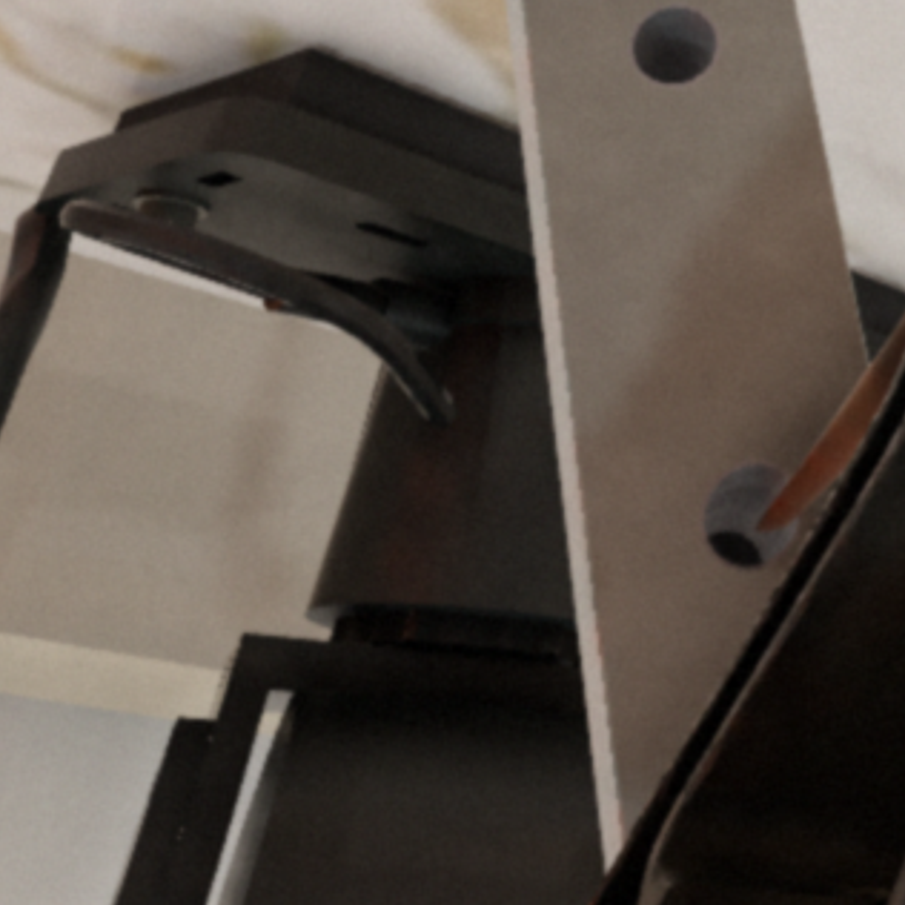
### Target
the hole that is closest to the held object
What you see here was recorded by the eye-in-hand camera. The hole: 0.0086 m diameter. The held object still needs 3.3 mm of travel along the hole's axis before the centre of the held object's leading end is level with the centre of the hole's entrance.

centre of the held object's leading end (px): x=770, y=527
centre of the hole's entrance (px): x=752, y=514
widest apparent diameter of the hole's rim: 104 px
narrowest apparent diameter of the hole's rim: 91 px
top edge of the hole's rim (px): x=759, y=464
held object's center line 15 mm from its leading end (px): x=846, y=441
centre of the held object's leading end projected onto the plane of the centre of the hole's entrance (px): x=766, y=534
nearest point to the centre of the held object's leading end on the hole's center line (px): x=755, y=507
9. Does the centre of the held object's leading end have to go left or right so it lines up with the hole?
left
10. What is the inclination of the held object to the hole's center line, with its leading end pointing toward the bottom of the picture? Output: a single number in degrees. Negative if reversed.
19
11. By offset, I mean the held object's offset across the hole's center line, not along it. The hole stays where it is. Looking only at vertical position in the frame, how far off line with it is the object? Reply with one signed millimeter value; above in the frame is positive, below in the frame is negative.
-1.6 mm
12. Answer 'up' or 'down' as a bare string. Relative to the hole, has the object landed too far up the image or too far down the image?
down
